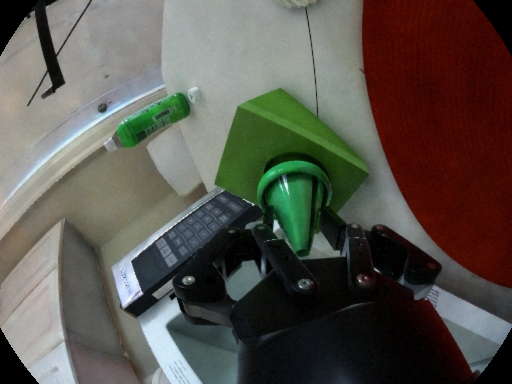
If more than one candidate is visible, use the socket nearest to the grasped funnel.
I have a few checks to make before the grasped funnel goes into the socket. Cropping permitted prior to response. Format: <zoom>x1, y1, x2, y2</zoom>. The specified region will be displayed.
<zoom>230, 100, 400, 270</zoom>
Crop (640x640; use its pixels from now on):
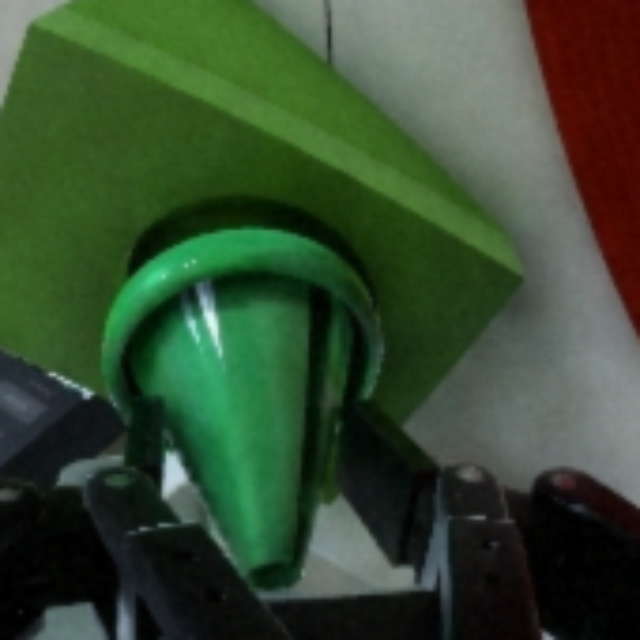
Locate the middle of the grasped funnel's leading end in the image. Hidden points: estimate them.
(241, 345)
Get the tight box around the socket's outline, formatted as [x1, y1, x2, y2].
[116, 195, 377, 419]
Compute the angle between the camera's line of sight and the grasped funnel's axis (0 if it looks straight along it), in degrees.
41 degrees
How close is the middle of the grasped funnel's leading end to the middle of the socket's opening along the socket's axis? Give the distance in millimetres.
10.4 mm
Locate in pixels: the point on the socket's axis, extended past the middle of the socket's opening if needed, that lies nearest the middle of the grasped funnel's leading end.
(239, 340)
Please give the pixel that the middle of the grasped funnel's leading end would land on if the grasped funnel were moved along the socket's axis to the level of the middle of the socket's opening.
(246, 323)
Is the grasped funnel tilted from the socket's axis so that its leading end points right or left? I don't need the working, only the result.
left
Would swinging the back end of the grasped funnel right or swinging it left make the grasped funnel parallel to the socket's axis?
left
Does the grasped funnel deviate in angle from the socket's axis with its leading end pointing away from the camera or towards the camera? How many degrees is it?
towards, 2 degrees
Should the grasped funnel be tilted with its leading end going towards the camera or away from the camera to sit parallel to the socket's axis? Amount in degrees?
away, 2 degrees
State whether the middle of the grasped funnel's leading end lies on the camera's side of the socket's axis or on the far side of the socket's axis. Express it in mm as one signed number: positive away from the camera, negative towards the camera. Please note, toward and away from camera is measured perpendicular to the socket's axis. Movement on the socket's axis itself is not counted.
1.5
